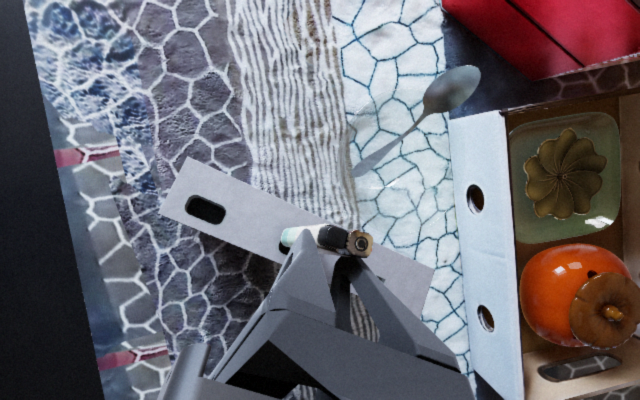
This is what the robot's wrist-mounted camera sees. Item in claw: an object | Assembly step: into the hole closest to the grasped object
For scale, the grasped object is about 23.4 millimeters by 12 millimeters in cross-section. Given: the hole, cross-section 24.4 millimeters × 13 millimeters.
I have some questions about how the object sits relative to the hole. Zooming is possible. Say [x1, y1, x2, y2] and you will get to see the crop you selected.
[250, 190, 360, 300]
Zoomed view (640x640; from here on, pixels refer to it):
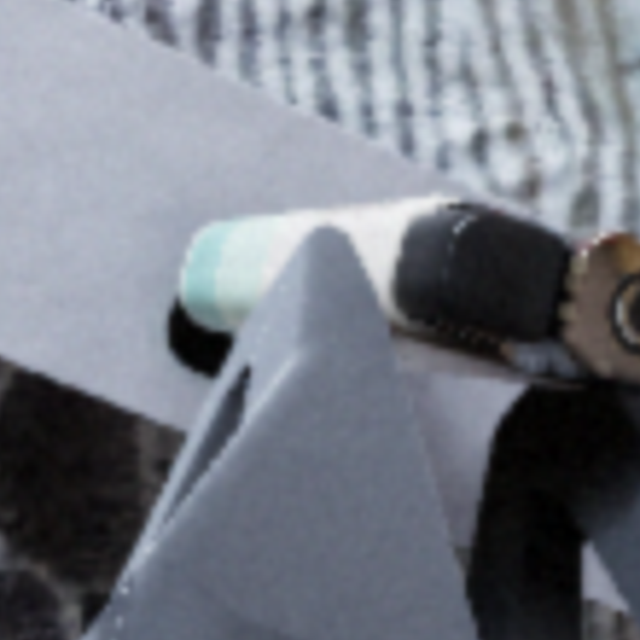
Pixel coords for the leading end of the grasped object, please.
(280, 292)
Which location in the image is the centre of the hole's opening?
(273, 341)
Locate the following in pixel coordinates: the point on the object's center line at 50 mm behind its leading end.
(439, 293)
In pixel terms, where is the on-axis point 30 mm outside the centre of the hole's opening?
(340, 350)
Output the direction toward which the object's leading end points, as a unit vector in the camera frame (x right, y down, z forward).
[-0.35, 0.11, 0.93]
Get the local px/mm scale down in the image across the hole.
8.9
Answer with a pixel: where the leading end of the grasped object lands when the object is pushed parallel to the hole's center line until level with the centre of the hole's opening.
(276, 292)
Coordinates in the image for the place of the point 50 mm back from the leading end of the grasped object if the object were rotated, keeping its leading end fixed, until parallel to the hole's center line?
(405, 293)
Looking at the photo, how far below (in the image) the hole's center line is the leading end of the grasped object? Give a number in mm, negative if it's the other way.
-5.6
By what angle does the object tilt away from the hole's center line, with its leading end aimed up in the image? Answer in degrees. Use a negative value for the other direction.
0.0
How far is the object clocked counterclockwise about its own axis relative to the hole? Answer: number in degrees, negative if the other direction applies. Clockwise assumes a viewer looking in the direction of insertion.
+7.3
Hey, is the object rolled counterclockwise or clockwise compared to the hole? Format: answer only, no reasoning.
Counterclockwise
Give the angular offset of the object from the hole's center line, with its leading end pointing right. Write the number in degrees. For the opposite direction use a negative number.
-3.7
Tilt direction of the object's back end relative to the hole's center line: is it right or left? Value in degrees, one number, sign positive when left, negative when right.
-3.7
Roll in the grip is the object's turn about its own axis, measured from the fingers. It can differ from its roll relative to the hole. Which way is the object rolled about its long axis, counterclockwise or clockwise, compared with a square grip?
Counterclockwise
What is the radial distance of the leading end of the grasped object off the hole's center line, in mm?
5.6 mm
